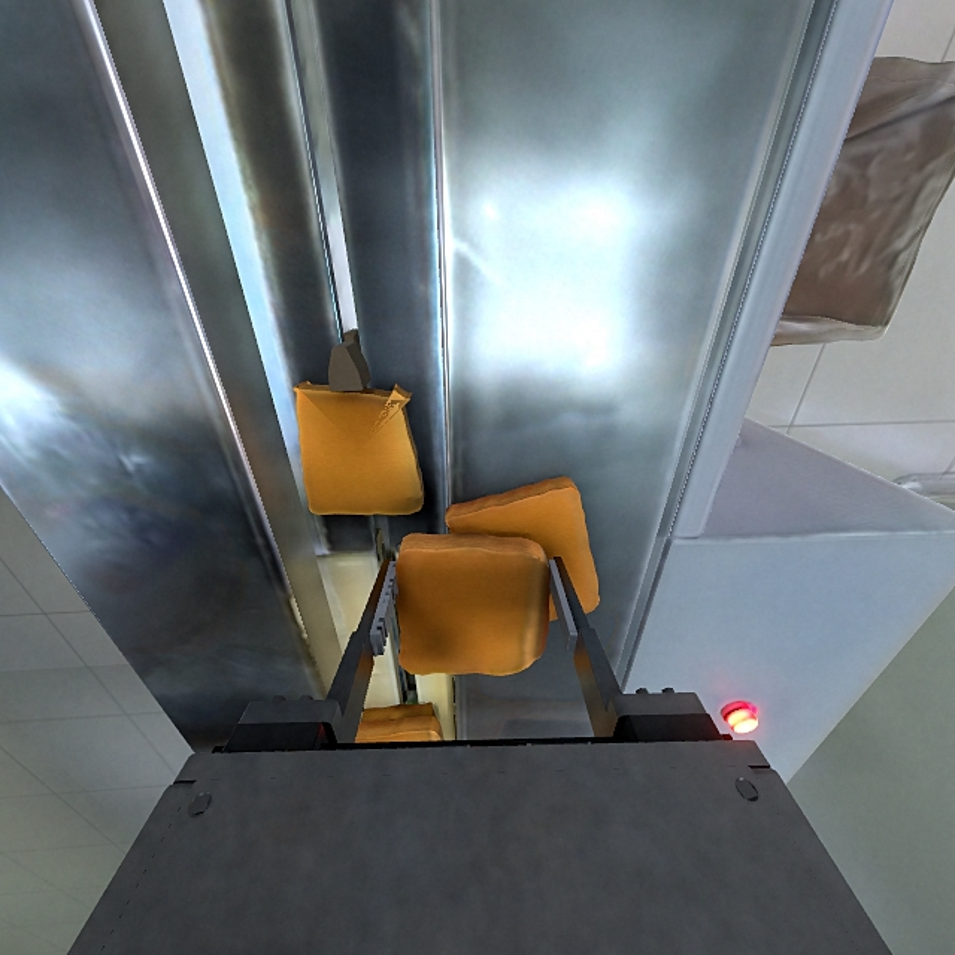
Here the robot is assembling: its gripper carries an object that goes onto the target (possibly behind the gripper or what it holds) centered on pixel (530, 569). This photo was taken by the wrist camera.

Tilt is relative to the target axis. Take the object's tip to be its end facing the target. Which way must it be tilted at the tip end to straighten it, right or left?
left
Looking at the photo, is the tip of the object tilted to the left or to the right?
To the right.
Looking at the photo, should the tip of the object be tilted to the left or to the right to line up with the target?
To the left.
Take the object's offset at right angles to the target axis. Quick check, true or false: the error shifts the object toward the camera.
False
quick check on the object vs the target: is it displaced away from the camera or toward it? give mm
away from the camera, 11.1 mm
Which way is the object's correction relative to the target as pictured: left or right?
Right
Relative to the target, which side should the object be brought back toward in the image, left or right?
Right
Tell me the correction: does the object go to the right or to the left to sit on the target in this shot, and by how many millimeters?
To the right, 33.3 millimeters
